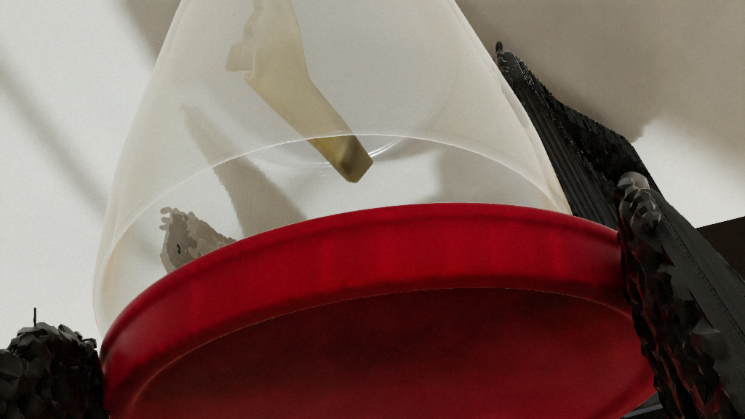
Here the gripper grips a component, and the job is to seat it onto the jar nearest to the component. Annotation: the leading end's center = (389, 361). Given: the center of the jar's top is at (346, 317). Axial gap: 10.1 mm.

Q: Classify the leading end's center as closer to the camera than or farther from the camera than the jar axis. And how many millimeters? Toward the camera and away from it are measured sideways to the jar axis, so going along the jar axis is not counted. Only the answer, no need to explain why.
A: farther, 1.0 mm
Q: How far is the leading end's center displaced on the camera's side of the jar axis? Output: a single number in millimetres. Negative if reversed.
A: -1.0
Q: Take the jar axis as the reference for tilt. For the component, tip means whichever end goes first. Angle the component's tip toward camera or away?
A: away
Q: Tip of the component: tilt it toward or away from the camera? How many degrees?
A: Away, 9°
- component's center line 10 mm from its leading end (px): (397, 415)
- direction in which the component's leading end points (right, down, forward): [-0.12, -0.81, 0.57]
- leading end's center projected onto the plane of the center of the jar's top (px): (382, 315)
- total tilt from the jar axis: 9 degrees
